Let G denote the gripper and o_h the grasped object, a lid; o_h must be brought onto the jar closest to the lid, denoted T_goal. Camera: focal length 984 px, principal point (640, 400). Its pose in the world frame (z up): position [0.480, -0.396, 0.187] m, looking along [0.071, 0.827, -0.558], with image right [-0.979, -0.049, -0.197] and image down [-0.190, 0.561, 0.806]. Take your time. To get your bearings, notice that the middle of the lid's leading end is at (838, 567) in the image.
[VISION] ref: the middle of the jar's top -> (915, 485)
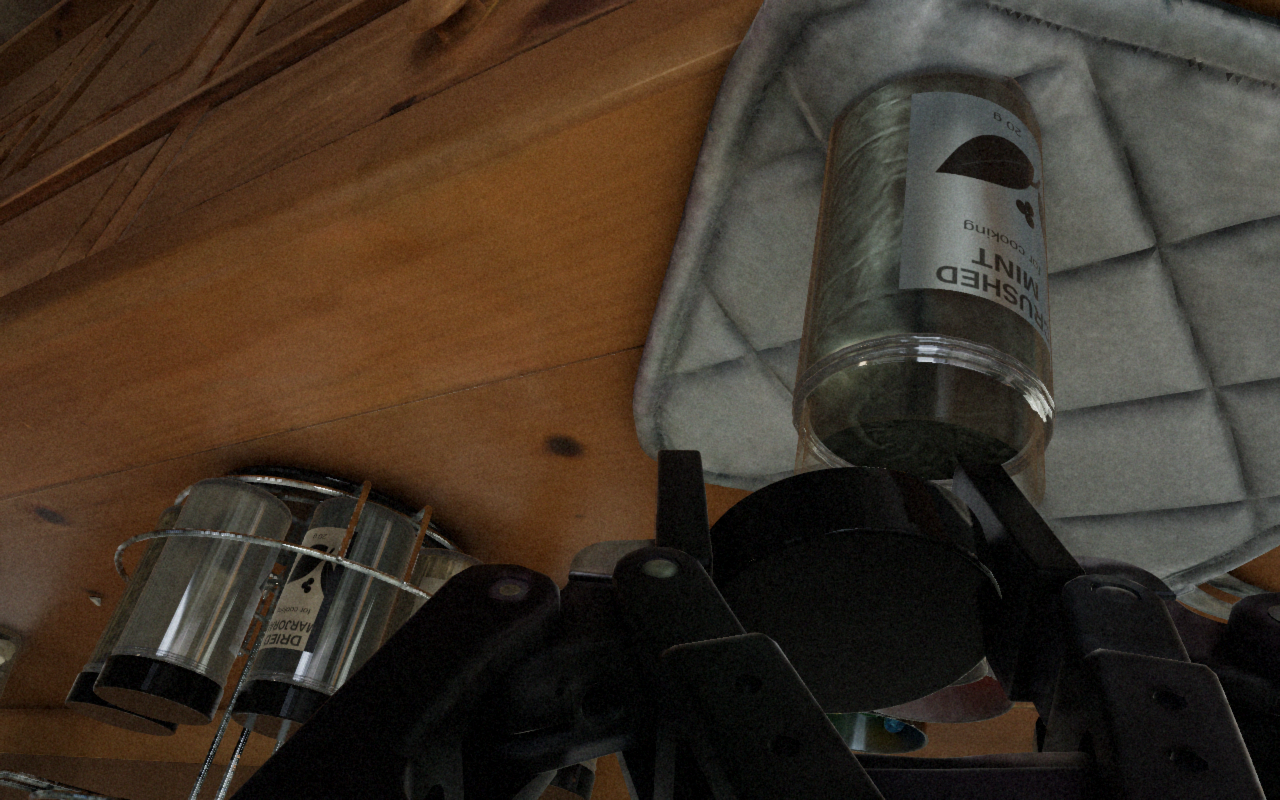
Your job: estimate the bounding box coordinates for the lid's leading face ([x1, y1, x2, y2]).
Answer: [695, 465, 986, 652]
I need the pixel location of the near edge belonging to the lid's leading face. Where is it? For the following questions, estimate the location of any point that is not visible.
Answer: (834, 466)
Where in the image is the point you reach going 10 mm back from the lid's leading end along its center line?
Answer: (848, 619)
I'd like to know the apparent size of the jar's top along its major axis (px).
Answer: 254 px
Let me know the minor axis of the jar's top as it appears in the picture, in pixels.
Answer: 128 px
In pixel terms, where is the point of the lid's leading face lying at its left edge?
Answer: (696, 575)
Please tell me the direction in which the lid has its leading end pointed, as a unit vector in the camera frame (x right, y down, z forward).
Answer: [0.02, -0.65, 0.76]
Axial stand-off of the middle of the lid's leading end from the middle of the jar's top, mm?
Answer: 18 mm
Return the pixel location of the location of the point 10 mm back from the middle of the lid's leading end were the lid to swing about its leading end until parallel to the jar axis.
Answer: (833, 626)
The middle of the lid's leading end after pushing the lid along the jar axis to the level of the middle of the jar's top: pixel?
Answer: (847, 473)
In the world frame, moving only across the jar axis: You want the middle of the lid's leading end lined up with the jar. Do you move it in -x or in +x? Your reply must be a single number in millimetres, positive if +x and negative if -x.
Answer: -11
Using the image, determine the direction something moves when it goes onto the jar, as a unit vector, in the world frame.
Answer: [0.00, 0.00, -1.00]
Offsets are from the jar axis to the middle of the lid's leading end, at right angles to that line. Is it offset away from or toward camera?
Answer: Toward
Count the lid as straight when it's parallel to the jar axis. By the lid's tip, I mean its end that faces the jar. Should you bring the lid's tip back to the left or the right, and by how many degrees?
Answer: The right, 12°
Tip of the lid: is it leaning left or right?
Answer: Left.
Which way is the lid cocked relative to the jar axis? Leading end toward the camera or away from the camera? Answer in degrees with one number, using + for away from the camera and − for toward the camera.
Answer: 13
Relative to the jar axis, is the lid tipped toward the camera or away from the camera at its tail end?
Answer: toward
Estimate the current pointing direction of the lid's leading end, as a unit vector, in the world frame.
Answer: [0.16, 0.26, -0.95]
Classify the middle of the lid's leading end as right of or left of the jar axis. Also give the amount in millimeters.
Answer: left, 11 mm
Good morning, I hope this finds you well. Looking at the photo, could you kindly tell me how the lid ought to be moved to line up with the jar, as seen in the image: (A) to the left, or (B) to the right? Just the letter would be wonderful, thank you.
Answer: B
